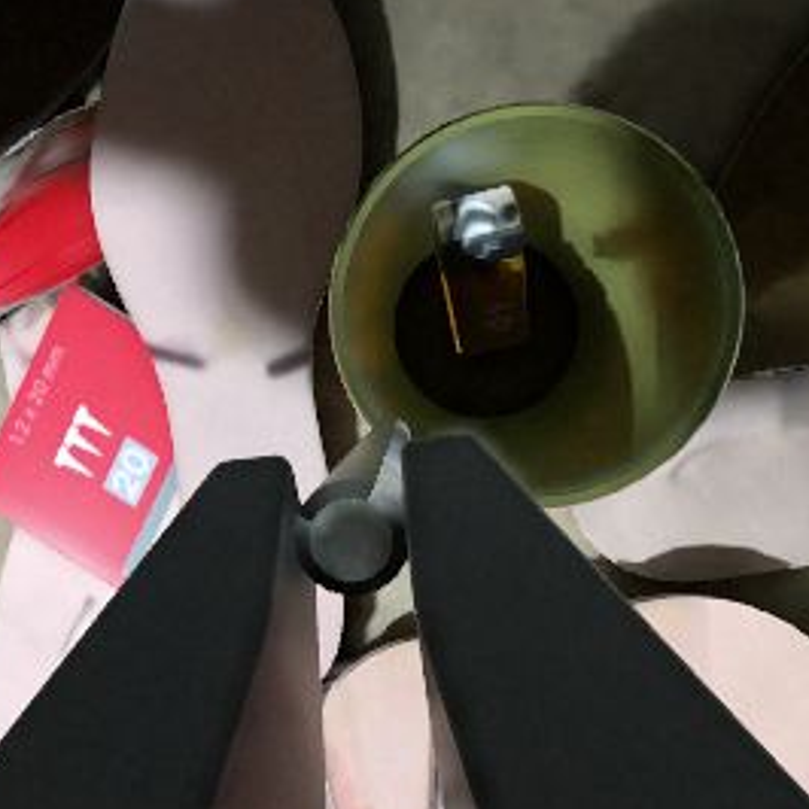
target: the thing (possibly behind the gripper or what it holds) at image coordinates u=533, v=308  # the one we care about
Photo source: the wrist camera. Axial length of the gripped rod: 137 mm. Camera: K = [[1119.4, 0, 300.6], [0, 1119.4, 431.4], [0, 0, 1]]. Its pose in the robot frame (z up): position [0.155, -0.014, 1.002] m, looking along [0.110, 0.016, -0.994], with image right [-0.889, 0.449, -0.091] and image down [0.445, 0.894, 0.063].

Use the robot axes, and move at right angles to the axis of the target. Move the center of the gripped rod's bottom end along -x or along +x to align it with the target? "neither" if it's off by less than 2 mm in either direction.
-x

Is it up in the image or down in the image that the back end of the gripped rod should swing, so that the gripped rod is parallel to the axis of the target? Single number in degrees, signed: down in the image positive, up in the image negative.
1

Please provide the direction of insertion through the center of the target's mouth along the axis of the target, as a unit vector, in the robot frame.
[0.00, 0.00, -1.00]

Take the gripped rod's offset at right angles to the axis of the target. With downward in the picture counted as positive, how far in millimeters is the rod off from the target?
+22 mm

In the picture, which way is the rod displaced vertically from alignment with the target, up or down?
Down

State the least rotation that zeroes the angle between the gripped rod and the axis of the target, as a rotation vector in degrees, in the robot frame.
[-1, 0, 0]

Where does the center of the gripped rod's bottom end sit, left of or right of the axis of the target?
Left

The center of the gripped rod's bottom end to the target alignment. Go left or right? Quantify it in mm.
Right, 25 mm

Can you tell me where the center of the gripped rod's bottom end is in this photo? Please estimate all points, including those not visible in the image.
(392, 433)

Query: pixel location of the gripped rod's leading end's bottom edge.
(392, 450)

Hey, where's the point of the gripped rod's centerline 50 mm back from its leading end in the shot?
(386, 448)

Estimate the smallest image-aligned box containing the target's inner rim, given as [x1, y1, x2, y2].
[340, 112, 732, 499]

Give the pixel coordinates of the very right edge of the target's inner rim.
(734, 307)

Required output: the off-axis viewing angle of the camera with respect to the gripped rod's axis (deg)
2 degrees

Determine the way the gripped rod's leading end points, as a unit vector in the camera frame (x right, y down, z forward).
[0.10, -0.04, 0.99]

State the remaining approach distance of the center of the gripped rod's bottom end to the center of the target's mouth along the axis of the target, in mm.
Hard to tell when looking along the axis: about 3 to 25 mm. A look from the side would help.

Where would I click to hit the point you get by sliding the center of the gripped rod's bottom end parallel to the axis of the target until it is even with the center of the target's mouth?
(393, 428)
